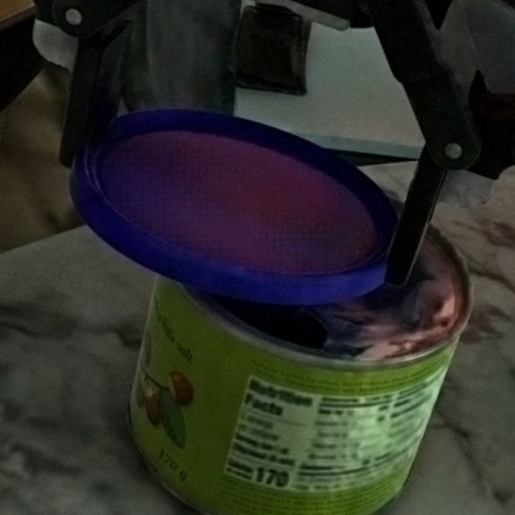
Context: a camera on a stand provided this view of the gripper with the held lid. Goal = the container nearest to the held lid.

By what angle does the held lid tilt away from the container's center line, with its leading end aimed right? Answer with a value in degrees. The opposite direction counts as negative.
-2

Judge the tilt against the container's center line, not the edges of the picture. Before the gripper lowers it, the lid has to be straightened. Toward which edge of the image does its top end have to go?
Left

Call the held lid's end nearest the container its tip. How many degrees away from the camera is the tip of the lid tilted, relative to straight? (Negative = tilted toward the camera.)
-7°

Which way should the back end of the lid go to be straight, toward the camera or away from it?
Toward the camera, by 7°.

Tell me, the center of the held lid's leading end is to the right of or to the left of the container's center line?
left

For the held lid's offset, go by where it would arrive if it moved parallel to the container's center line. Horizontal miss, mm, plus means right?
-24 mm

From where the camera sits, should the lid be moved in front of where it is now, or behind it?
behind
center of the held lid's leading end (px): (236, 211)
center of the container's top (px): (321, 255)
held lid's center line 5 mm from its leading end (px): (241, 194)
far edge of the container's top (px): (338, 174)
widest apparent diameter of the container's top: 320 px
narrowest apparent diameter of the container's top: 183 px
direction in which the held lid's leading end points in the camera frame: [-0.28, 0.86, 0.42]
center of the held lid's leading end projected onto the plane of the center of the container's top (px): (230, 237)
